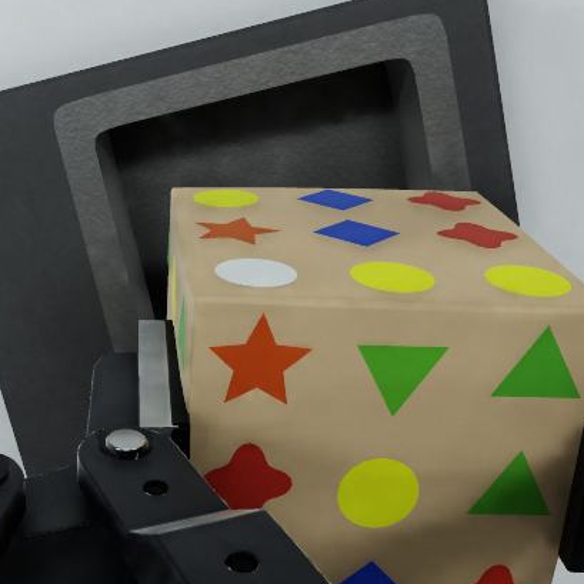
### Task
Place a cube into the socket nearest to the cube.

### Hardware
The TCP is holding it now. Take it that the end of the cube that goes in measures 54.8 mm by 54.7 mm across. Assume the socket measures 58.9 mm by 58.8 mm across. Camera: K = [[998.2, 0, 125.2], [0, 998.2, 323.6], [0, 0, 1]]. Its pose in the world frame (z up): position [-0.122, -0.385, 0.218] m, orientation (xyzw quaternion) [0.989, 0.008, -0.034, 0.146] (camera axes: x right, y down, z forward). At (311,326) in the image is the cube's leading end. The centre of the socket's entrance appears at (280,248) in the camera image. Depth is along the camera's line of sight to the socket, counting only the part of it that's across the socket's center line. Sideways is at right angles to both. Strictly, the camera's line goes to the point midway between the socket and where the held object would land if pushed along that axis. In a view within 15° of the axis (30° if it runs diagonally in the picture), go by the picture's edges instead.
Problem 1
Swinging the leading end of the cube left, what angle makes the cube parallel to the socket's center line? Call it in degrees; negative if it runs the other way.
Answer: -1
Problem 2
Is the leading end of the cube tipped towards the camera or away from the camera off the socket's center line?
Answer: towards
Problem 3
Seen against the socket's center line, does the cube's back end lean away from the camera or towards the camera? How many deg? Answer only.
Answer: 8 deg away
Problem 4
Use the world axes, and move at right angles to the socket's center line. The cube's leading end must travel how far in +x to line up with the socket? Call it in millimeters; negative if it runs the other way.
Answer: -5.8
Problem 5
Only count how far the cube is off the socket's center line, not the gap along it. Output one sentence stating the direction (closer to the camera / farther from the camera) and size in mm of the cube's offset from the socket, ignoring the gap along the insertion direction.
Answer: The cube is 14.4 mm farther from the camera.
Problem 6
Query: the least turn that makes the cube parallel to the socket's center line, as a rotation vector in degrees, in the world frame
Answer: [-7, -4, 0]
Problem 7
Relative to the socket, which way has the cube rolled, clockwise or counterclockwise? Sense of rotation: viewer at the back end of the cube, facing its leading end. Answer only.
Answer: clockwise
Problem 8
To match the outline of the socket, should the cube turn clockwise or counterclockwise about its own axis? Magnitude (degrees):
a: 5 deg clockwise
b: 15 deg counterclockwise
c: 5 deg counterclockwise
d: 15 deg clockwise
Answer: b
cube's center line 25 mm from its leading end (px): (336,388)
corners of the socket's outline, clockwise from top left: (91,132), (412,52), (463,360), (165,421)
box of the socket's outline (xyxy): [91, 52, 463, 421]
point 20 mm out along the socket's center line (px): (290,273)
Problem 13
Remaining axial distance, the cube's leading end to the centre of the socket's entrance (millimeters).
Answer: Hard to tell from nearly end-on: about 0 to 18 mm. A look from the side would settle it.
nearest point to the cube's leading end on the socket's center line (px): (283,256)
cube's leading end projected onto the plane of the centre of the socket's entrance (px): (307,316)
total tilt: 8 deg
